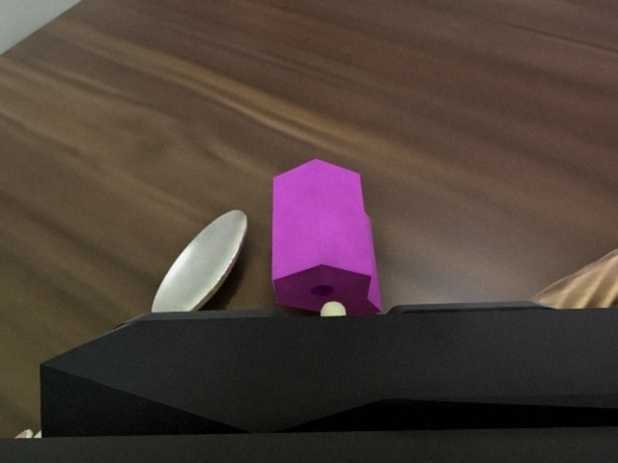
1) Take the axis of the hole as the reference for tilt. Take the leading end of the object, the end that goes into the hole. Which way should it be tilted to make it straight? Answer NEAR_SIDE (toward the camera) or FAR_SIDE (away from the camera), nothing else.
NEAR_SIDE

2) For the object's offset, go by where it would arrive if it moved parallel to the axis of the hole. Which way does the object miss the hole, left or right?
right

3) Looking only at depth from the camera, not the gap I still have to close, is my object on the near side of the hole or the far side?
It's on the near side.

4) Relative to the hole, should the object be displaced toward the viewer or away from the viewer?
Away from the viewer
